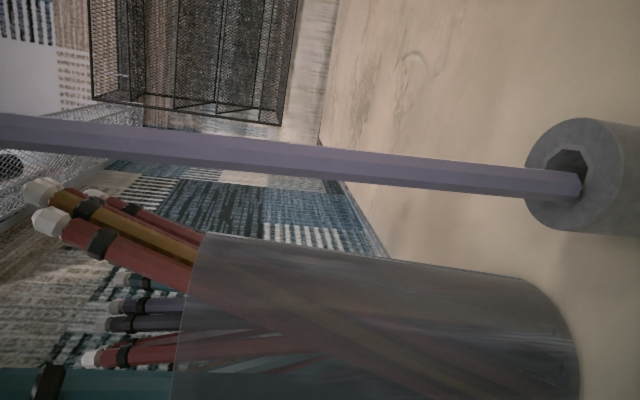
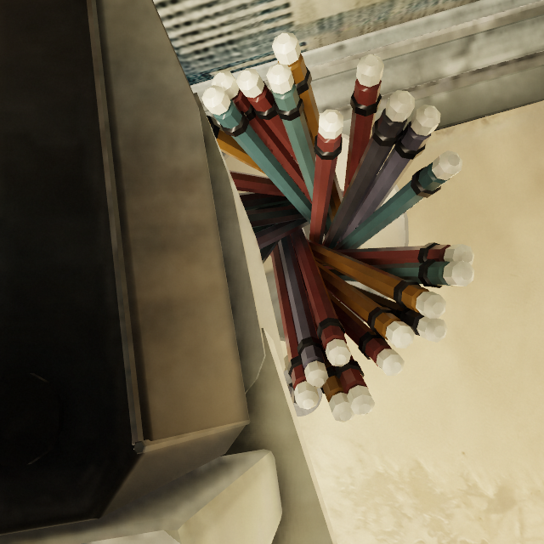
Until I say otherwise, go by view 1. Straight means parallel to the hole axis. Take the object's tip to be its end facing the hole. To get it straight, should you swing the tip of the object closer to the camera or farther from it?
farther
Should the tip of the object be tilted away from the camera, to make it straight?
Yes
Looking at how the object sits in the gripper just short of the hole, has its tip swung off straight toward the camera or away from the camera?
Its tip has swung 4° toward the camera.
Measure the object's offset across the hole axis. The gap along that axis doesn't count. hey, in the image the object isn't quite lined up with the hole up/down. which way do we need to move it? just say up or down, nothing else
up
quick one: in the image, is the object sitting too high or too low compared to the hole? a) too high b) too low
b
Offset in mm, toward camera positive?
4 mm
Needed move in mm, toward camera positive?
-4 mm
